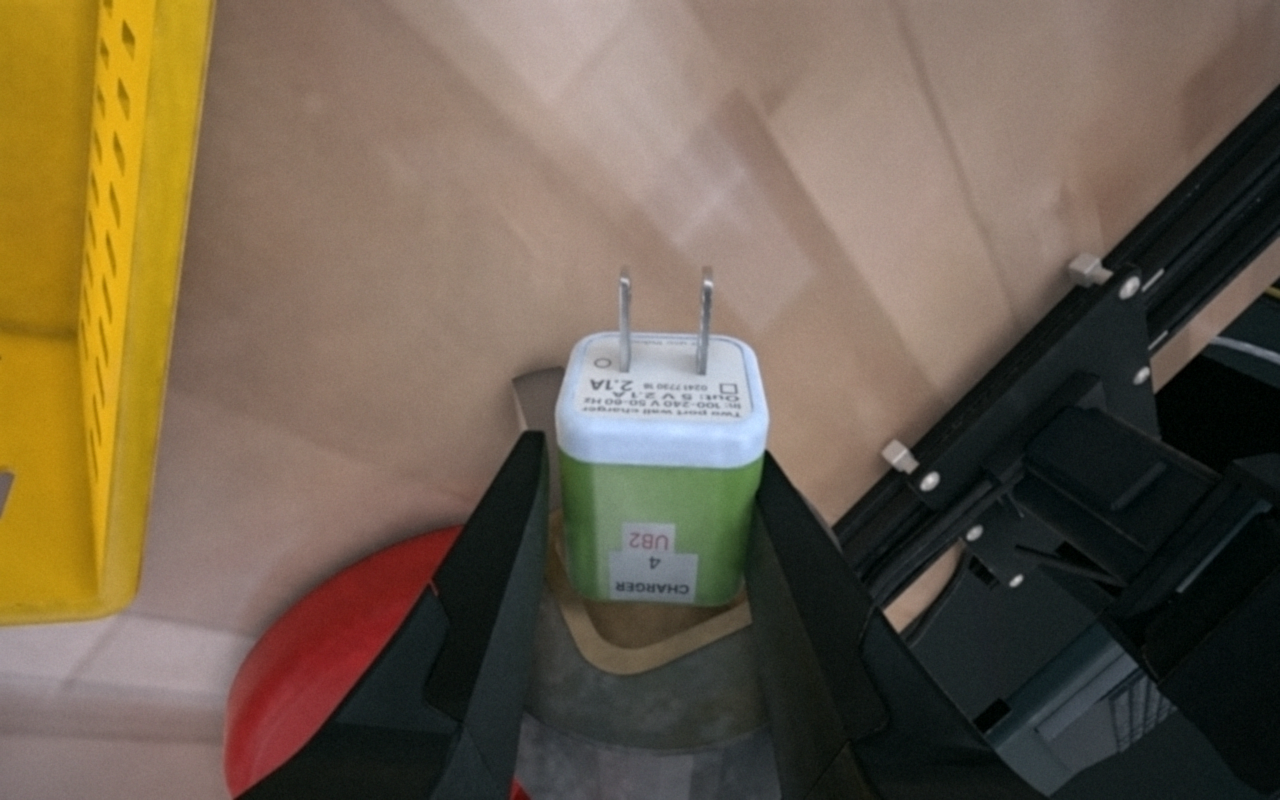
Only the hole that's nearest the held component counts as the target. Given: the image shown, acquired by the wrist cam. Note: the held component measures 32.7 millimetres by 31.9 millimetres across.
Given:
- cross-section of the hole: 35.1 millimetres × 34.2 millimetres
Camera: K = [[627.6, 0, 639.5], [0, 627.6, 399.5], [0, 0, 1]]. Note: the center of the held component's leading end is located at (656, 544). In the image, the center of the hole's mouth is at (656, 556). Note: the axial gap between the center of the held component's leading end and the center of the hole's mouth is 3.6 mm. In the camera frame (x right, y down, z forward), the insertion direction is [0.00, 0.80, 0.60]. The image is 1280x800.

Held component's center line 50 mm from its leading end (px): (665, 314)
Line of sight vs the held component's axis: 44 degrees
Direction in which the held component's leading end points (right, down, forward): [-0.01, 0.84, 0.54]
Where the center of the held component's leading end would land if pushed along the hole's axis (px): (656, 556)

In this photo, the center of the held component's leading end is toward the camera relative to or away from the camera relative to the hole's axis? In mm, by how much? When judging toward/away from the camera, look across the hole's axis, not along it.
0.0 mm

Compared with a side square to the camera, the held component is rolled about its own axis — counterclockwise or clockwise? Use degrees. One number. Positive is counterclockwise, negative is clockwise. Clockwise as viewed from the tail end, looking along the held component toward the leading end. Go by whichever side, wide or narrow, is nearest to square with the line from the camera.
0

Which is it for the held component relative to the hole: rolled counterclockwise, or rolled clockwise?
Clockwise

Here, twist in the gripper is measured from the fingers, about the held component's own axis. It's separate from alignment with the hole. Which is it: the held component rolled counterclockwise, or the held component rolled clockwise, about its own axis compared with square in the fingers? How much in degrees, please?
Clockwise, 1 degree

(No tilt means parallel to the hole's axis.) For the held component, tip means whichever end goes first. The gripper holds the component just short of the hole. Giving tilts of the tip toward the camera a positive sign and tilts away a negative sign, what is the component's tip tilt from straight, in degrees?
+4°

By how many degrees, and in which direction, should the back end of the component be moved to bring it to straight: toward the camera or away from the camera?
4°, toward the camera

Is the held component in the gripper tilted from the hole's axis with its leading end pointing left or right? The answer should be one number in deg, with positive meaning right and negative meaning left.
0
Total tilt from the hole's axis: 4 degrees
